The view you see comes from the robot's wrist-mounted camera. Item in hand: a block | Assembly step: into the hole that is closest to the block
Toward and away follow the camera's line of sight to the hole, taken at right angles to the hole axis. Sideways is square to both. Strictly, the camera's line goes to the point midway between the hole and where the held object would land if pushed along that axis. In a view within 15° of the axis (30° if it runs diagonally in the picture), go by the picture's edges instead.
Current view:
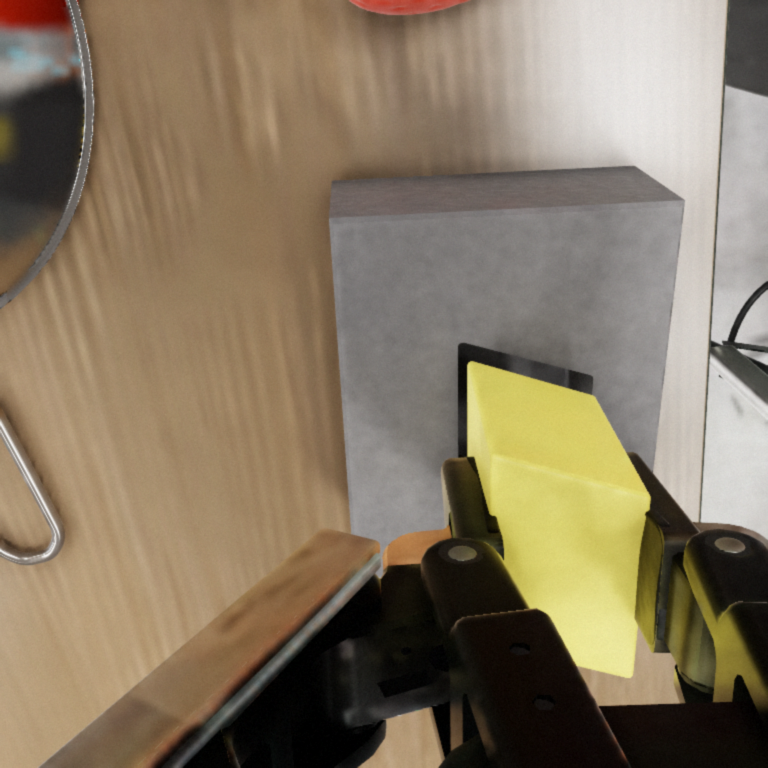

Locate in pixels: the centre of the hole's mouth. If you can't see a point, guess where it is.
(523, 443)
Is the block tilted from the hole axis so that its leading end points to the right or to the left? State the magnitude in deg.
1° right
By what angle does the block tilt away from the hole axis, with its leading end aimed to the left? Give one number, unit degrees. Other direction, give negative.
-1
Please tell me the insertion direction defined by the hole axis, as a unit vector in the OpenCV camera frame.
[-0.04, -0.44, 0.90]
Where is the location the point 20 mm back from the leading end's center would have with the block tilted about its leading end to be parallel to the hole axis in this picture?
(548, 514)
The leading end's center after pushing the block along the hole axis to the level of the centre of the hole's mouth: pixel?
(522, 441)
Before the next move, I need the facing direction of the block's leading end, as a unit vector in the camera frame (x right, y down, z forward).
[0.00, -0.40, 0.91]
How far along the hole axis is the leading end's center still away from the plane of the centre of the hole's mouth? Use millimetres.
8.1 mm
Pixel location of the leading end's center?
(529, 460)
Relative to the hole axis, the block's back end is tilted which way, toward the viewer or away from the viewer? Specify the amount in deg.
3° toward
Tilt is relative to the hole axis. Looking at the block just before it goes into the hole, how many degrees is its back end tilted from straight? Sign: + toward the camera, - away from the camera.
+3°
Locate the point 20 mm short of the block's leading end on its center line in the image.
(545, 510)
